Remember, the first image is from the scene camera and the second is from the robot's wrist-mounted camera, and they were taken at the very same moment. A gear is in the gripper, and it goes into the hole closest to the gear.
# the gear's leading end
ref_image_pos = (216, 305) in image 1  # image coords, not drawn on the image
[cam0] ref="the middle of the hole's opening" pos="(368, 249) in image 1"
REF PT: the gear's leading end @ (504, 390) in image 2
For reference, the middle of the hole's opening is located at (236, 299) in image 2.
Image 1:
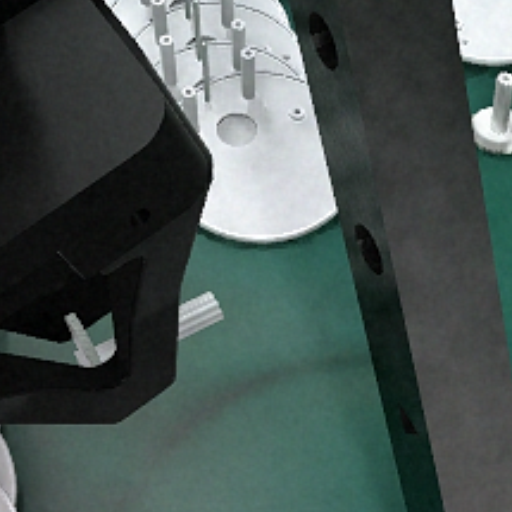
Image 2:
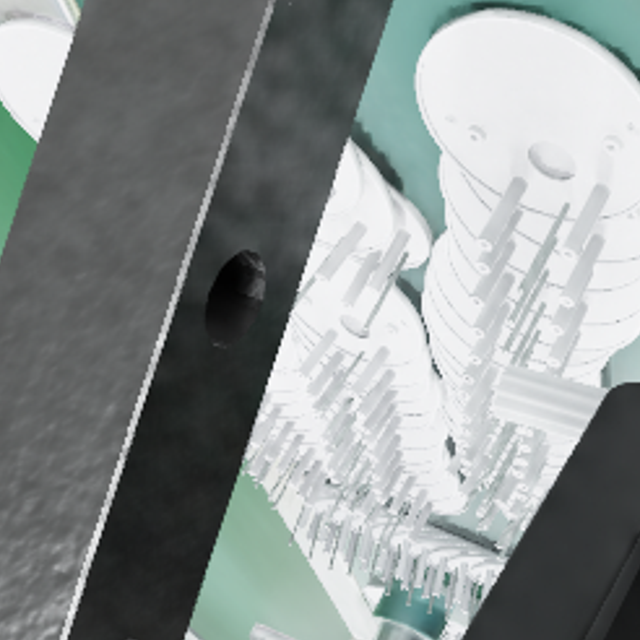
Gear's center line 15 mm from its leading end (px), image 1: (144, 340)
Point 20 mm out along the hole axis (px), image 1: (278, 288)
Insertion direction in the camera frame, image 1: [0.85, -0.38, 0.36]
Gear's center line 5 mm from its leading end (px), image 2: (548, 402)
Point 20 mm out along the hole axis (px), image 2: (395, 353)
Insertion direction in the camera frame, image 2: [-0.92, -0.30, 0.25]
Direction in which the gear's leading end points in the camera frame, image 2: [-0.94, -0.24, 0.25]
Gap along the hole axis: 31.9 mm
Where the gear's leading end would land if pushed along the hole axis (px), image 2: (250, 303)
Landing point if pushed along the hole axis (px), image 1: (361, 242)
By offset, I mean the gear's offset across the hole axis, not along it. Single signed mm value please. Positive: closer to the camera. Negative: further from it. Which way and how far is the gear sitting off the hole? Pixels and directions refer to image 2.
-3.2
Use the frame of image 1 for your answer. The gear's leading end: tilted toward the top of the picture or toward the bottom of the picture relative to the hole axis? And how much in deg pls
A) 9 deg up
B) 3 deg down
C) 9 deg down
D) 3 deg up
D
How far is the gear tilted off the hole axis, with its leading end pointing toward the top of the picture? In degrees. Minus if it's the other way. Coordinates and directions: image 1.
3
